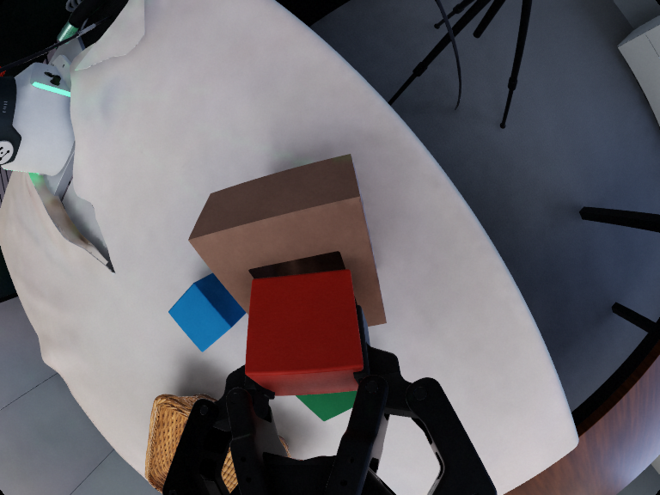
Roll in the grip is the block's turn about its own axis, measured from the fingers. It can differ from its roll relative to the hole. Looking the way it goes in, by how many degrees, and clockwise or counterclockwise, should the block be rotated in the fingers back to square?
It should be rotated 11° counterclockwise back to square.
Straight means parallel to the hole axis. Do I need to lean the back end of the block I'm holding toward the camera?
Yes.
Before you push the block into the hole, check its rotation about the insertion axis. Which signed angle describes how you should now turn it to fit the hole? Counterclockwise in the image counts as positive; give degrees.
+9°
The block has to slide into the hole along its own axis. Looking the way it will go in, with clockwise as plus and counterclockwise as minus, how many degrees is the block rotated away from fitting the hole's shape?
+9°
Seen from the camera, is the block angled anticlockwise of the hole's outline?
No
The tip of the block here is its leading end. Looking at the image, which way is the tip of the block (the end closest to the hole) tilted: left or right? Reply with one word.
left
